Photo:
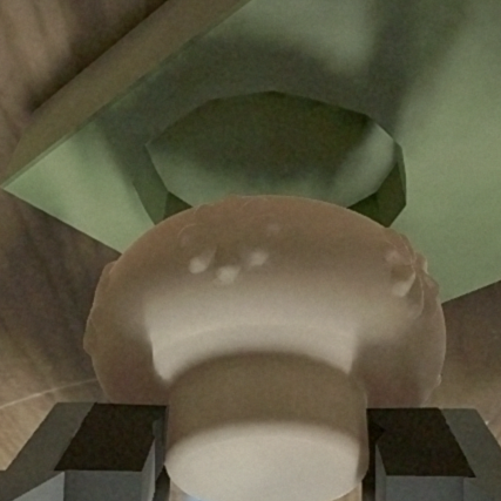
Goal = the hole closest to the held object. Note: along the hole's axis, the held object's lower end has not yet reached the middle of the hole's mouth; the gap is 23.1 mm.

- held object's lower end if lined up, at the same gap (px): (271, 303)
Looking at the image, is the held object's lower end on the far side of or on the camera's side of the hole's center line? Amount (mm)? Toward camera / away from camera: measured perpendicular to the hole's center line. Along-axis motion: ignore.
camera's side, 5.2 mm
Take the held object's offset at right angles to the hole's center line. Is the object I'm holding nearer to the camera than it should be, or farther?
It's nearer than it should be.
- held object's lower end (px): (269, 287)
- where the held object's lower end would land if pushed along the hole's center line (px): (270, 176)
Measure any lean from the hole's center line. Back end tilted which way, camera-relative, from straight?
Toward the camera.
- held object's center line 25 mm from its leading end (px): (267, 458)
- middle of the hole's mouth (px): (272, 194)
